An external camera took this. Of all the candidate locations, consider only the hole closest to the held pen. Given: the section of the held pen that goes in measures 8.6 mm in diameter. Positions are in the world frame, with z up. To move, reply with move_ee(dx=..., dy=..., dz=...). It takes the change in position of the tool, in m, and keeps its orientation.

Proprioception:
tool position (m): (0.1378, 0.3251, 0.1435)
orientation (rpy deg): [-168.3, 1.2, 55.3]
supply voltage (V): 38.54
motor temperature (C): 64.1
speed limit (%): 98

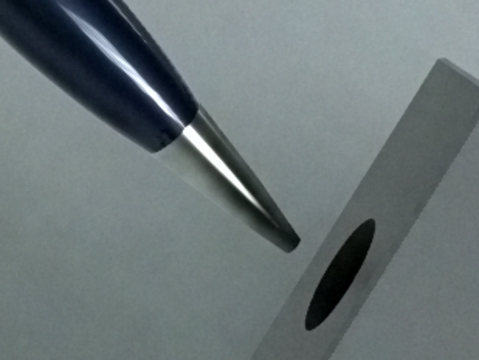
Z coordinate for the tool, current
0.1435 m
